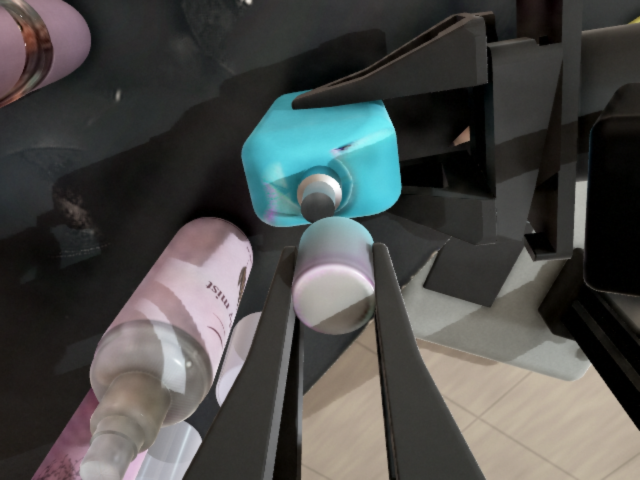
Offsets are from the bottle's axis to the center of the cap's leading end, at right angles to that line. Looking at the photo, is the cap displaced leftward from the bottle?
No

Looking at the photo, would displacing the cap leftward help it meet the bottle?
Yes

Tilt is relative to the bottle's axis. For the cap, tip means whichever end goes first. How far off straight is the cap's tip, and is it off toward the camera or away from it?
5°, toward the camera

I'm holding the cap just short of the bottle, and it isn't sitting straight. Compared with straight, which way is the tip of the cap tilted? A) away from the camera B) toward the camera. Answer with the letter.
B

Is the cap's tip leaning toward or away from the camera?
It's leaning toward the camera.

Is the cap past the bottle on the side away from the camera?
Yes

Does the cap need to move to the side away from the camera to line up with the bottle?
No

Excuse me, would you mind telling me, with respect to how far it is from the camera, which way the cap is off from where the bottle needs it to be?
Too far from the camera
